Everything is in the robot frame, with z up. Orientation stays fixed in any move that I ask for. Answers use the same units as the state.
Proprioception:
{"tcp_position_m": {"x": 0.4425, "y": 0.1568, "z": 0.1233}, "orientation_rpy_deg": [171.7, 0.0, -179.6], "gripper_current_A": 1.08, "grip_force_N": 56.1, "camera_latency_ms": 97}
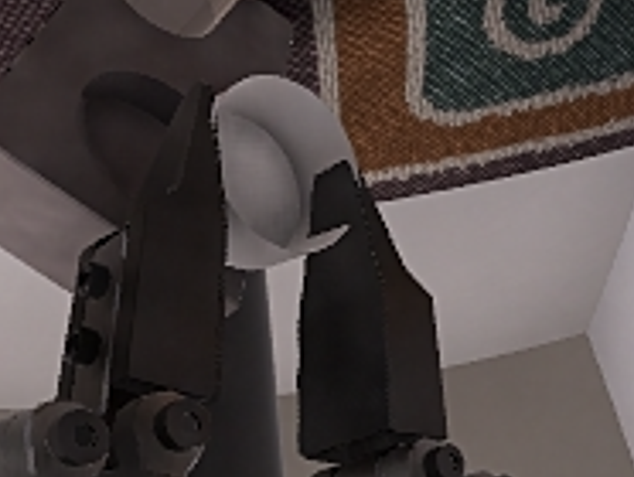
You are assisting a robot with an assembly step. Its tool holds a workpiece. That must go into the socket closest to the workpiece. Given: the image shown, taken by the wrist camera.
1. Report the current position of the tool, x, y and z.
{"x": 0.4425, "y": 0.1568, "z": 0.1233}
